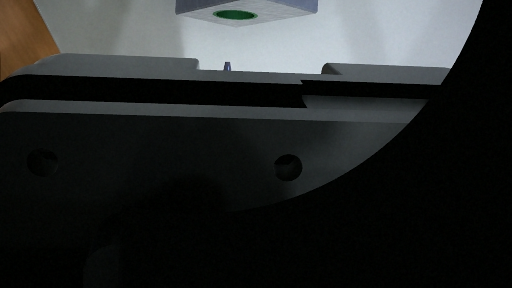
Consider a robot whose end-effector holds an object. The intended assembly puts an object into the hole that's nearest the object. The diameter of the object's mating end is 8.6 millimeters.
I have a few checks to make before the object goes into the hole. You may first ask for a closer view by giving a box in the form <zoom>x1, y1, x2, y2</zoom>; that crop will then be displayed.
<zoom>170, 0, 270, 100</zoom>
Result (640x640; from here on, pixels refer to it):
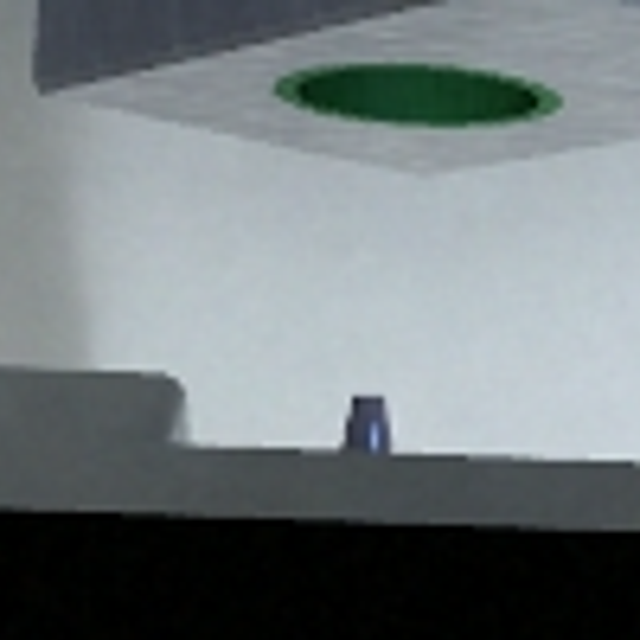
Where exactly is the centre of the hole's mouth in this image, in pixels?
(417, 96)
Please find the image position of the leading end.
(368, 396)
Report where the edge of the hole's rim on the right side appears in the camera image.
(540, 102)
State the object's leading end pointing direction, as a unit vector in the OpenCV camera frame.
[0.03, -1.00, -0.07]
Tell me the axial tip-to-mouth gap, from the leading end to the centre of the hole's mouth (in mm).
14 mm
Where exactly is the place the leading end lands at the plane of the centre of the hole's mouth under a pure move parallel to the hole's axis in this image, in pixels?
(381, 85)
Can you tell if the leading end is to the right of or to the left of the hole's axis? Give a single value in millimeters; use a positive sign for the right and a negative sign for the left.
-2
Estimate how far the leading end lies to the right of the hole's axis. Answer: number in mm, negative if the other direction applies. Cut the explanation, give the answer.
-2
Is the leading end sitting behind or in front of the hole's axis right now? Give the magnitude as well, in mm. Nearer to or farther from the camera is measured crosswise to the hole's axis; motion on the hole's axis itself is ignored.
In front, 2 mm
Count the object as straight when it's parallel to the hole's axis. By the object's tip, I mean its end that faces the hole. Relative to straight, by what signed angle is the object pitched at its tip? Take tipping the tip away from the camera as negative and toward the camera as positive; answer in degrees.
+4°
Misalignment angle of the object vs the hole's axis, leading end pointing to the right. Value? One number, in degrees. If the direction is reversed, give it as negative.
-1
